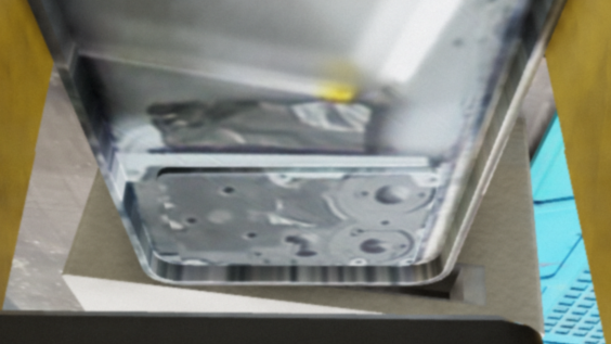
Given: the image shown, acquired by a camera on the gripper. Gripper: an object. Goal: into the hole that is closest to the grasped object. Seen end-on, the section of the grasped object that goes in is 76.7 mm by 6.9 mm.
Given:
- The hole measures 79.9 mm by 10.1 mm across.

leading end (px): (294, 273)
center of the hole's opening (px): (310, 265)
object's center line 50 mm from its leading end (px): (295, 162)
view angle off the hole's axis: 26.0°
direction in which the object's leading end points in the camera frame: [0.04, 0.56, 0.83]
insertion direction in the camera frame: [0.03, 0.55, 0.84]
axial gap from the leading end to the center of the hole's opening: 1.2 mm
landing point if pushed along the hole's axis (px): (294, 275)
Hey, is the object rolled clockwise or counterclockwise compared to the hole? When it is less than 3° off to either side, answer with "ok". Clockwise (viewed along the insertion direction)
counterclockwise
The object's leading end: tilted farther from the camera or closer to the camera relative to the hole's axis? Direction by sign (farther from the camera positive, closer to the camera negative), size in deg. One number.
-0.8
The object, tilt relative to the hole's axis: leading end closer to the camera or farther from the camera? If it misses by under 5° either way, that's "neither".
neither
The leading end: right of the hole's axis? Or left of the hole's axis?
left
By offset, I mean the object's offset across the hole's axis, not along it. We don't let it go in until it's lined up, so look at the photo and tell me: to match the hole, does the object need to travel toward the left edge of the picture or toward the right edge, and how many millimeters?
Toward the right edge, 4.0 mm
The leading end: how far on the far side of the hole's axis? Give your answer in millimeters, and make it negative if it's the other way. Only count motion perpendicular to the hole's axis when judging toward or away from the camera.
-3.1
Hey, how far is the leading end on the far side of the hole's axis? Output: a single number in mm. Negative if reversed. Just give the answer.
-3.1
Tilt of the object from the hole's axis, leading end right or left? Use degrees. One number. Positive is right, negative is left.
0.1
